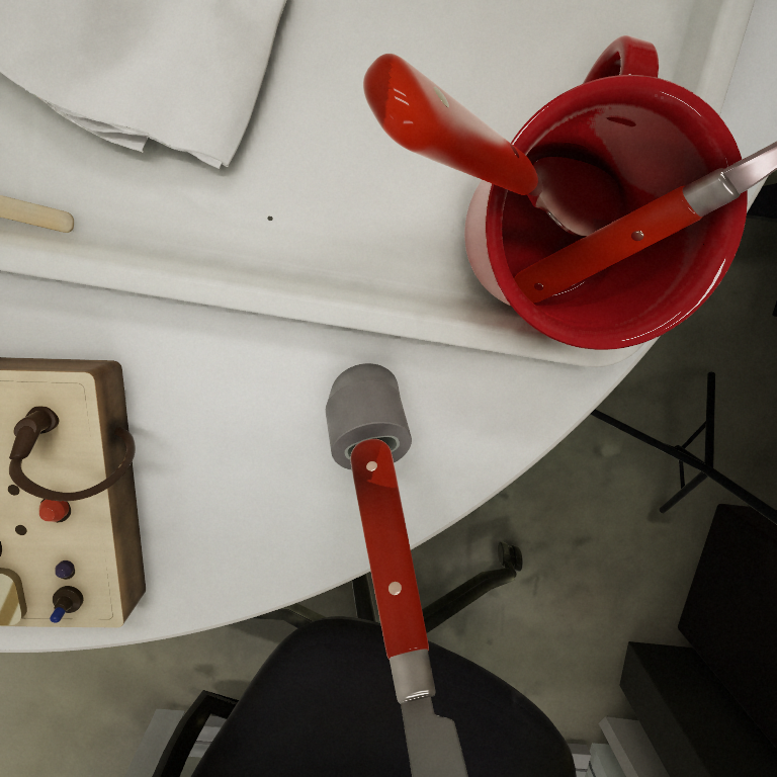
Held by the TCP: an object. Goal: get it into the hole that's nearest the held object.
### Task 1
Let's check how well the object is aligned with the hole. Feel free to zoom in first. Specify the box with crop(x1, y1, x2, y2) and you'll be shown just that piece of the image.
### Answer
crop(230, 360, 490, 620)
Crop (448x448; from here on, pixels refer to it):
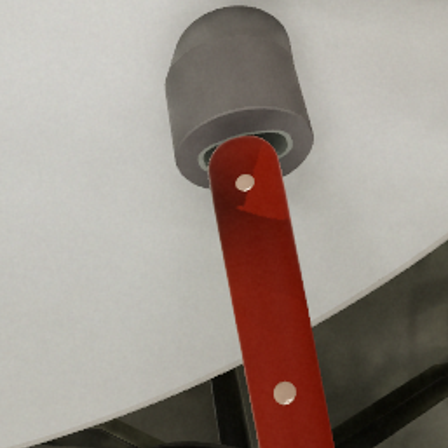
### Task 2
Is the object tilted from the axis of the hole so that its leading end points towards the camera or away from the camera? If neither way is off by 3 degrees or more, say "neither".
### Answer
neither
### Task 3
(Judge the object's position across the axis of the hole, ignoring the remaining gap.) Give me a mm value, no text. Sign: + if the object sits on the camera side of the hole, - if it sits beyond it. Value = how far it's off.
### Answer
12
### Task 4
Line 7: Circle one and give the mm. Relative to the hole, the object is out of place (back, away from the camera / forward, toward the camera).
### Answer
Forward, toward the camera, 12 mm
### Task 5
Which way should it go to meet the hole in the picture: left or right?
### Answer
Right
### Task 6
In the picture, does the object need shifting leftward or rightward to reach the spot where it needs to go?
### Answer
It needs shifting rightward.
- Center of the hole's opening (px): (245, 152)
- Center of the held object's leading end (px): (238, 139)
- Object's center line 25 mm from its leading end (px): (254, 224)
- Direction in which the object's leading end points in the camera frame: [-0.18, -0.73, 0.65]
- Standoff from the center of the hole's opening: 4 mm
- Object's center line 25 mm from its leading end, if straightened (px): (256, 224)
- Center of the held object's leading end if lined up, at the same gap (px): (248, 165)
